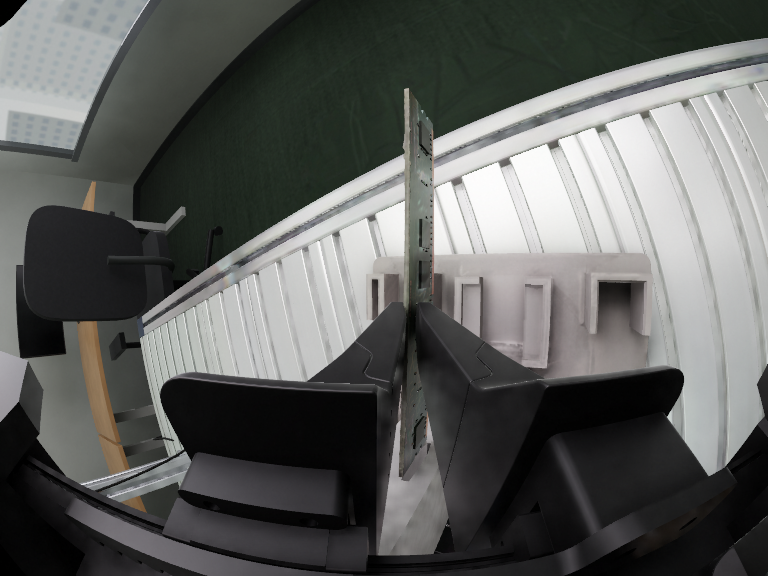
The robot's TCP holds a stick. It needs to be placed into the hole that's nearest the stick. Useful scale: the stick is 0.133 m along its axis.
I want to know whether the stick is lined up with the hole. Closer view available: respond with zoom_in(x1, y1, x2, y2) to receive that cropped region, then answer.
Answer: zoom_in(190, 126, 640, 576)
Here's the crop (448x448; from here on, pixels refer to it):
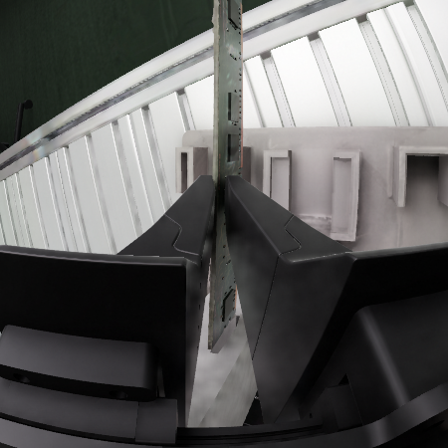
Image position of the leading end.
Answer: (223, 329)
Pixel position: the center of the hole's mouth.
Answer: (227, 332)
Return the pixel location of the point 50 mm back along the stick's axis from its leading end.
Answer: (228, 206)
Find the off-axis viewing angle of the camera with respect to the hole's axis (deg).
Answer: 59°
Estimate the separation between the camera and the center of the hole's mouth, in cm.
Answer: 13.6 cm
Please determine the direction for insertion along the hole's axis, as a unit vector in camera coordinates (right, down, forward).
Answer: [-0.01, 1.00, 0.02]
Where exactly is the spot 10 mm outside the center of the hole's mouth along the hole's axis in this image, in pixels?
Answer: (228, 310)
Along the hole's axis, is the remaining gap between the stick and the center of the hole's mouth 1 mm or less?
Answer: yes
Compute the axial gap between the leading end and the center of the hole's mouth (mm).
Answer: 0.6 mm
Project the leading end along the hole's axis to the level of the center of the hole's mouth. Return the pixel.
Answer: (223, 330)
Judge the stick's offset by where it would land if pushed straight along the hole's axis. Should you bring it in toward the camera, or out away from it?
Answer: In toward the camera
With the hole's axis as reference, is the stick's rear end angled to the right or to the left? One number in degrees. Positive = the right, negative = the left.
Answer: 1
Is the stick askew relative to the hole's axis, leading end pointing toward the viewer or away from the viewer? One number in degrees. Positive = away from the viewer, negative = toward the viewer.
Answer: 2
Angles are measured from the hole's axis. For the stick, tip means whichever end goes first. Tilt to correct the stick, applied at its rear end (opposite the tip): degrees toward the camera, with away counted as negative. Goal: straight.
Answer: -2°
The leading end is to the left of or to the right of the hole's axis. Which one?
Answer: left
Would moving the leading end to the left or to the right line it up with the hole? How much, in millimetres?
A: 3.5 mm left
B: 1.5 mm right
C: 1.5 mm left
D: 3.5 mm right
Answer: B
